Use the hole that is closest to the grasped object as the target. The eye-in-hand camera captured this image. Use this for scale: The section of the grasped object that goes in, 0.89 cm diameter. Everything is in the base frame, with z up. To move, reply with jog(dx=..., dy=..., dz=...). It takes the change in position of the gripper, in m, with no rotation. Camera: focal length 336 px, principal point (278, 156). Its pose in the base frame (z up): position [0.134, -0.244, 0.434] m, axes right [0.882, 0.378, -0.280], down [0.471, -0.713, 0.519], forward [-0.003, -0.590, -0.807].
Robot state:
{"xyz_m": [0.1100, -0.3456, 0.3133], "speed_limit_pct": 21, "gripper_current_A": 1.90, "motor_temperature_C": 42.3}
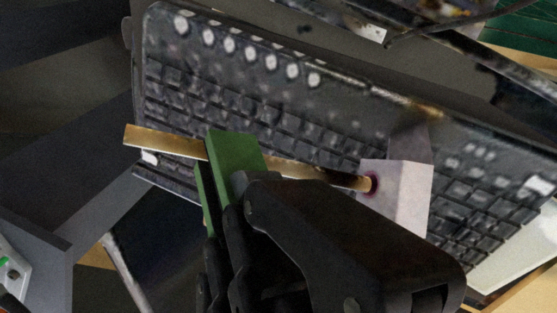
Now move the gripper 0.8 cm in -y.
jog(dx=0.0000, dy=-0.0080, dz=0.0000)

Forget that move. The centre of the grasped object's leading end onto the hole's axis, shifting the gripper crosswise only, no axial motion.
jog(dx=-0.0012, dy=-0.0017, dz=-0.0020)

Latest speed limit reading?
21%
